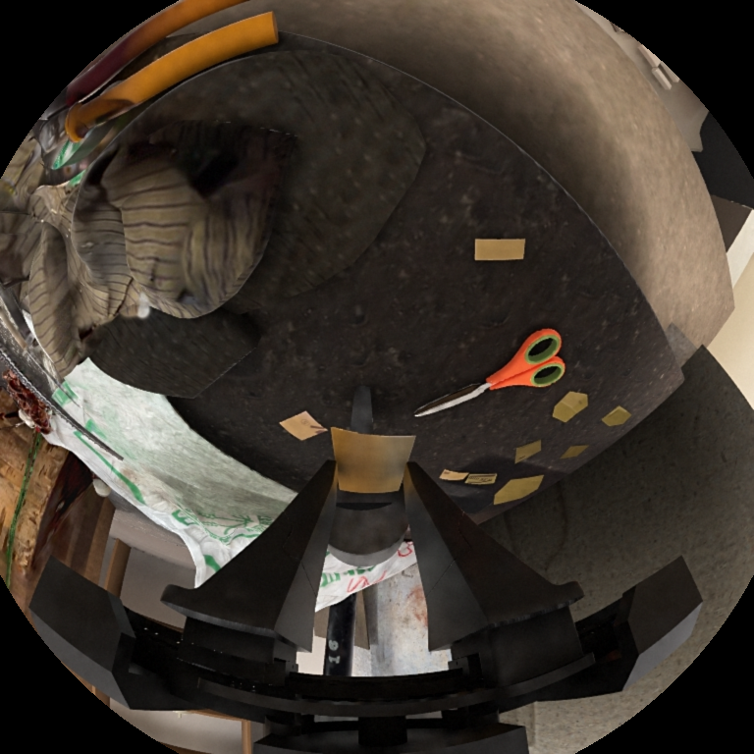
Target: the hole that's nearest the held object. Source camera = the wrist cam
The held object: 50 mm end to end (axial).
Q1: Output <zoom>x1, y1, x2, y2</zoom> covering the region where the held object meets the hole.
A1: <zoom>310, 400, 450, 540</zoom>
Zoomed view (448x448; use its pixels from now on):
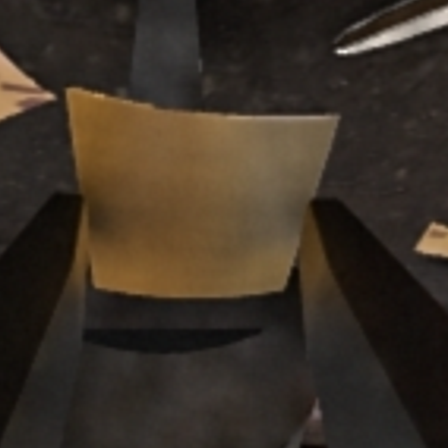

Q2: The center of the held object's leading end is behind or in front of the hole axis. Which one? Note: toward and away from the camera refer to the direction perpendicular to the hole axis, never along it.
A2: Behind

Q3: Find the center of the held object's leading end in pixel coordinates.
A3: [189, 294]

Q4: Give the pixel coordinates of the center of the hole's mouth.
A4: [161, 341]

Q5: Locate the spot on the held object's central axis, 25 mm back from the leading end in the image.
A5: [188, 213]

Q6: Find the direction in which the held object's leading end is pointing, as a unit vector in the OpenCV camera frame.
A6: [-0.01, 0.73, 0.69]

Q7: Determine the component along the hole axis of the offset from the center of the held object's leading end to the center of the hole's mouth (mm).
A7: 9.2

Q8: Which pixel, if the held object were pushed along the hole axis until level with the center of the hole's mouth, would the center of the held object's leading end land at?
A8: [190, 318]

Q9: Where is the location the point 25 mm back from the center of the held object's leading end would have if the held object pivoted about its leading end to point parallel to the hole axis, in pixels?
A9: [187, 213]
